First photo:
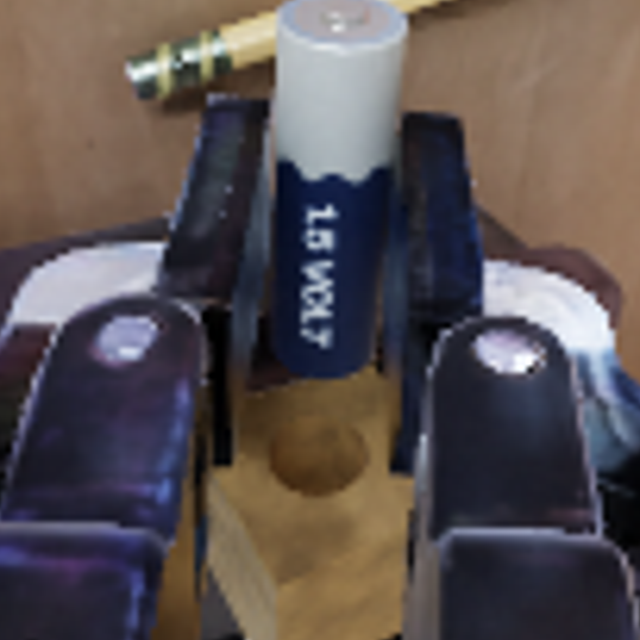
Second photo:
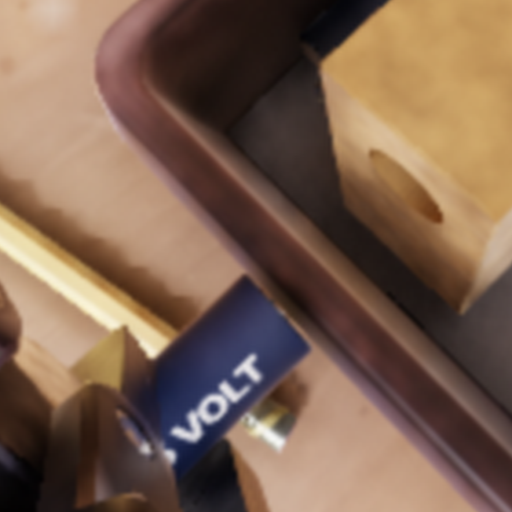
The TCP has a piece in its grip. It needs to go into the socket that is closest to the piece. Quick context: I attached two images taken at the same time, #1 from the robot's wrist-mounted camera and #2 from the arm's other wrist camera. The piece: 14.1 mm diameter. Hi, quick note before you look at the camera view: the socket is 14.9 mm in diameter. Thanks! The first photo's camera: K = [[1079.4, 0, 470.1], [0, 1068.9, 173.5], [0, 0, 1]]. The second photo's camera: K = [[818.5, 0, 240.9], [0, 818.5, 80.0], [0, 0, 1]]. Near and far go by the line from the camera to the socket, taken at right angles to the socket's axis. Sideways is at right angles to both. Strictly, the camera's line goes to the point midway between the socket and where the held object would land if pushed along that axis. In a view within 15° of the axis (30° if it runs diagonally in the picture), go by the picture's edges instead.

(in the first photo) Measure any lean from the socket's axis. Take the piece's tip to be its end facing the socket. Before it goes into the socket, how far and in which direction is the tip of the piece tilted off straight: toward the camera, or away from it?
2° toward the camera
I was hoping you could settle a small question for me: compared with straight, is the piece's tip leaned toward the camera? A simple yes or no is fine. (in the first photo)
Yes
